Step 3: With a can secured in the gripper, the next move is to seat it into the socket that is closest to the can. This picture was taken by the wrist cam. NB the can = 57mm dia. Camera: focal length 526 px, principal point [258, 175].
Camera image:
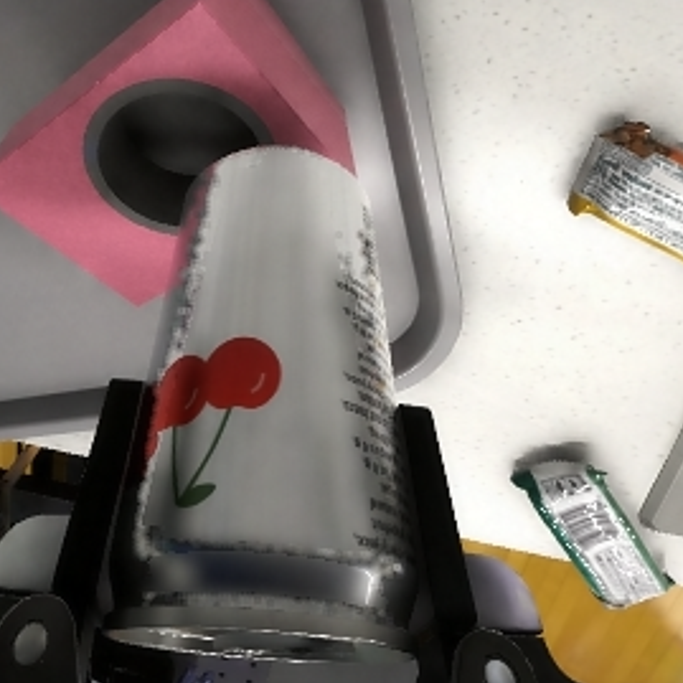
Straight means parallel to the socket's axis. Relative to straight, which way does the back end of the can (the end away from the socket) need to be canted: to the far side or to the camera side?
Camera side
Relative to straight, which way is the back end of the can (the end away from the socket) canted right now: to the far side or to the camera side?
Far side
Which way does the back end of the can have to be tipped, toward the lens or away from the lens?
Toward the lens
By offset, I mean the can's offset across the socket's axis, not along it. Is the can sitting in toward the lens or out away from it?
in
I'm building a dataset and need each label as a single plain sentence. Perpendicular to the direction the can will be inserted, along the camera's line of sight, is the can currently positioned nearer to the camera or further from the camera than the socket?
It is positioned nearer to the camera.
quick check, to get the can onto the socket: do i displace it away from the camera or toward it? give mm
away from the camera, 12.3 mm
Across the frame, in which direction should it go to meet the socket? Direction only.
left
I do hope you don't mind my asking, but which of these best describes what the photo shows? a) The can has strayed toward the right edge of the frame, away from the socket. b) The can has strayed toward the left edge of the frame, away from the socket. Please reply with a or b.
a
